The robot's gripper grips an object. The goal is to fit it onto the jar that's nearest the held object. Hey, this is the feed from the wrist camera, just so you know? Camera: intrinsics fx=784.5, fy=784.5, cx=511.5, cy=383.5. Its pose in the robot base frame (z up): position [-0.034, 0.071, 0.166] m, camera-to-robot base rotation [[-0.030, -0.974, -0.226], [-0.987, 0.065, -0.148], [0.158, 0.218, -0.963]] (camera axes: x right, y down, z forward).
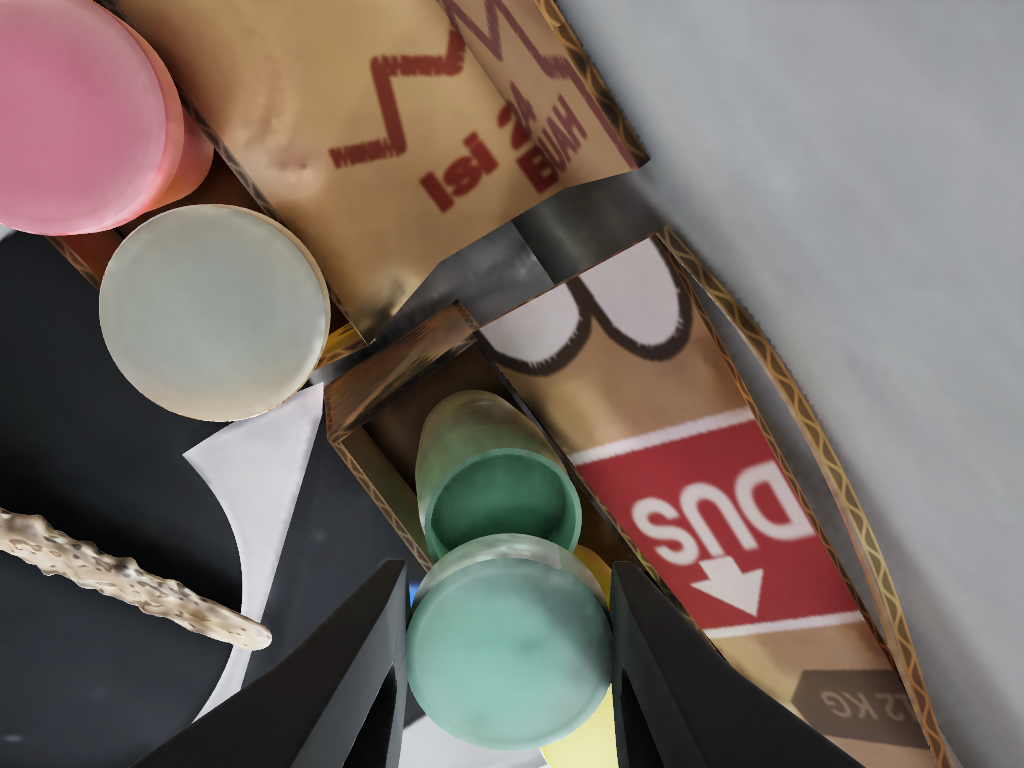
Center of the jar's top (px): [504, 524]
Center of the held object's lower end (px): [509, 627]
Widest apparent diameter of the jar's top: 160 px
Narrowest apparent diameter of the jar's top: 146 px
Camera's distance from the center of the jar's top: 12.6 cm
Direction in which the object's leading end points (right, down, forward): [0.00, -0.19, 0.98]
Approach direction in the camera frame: [-0.16, -0.22, 0.96]
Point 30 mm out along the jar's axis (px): [541, 620]
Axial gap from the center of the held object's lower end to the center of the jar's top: 7.3 mm
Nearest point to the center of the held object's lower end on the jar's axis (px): [511, 543]
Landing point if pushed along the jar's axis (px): [502, 603]
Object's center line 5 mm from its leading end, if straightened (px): [515, 644]
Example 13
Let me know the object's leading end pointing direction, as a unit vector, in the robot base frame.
[-0.04, -0.16, -0.99]
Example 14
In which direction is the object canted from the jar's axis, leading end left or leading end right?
Right
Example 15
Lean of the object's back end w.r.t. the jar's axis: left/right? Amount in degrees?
Left, 8 degrees
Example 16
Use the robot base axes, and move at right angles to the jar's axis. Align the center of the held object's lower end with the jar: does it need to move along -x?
No
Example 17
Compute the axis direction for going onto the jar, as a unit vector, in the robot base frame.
[0.00, 0.00, -1.00]
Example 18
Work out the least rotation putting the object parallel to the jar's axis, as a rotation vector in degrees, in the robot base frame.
[9, -2, 0]
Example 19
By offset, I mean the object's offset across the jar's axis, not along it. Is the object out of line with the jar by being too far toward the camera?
No
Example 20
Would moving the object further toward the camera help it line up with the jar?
Yes
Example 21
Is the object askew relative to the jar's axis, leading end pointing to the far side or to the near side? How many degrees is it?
Far side, 5 degrees
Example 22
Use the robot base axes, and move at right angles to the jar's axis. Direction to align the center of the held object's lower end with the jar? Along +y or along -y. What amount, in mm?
-y, 0.7 mm
